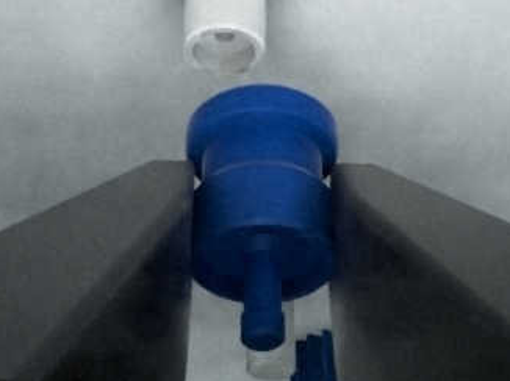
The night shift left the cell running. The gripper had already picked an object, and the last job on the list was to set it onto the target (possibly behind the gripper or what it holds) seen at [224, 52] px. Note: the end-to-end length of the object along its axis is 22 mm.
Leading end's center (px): (262, 131)
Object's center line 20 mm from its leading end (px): (262, 319)

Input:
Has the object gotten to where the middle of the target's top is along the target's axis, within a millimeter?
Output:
No
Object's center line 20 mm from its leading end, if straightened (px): (262, 329)
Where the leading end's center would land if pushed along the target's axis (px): (261, 67)

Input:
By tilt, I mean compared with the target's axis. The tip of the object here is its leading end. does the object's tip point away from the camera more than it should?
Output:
yes

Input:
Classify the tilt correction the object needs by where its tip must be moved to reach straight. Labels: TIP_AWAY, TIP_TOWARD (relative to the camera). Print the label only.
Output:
TIP_TOWARD

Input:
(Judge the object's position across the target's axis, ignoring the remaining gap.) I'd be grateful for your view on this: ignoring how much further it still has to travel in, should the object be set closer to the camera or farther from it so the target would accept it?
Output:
closer

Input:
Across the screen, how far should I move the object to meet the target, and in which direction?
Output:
3.8 mm to the left

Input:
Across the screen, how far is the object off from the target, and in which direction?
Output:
3.8 mm to the right
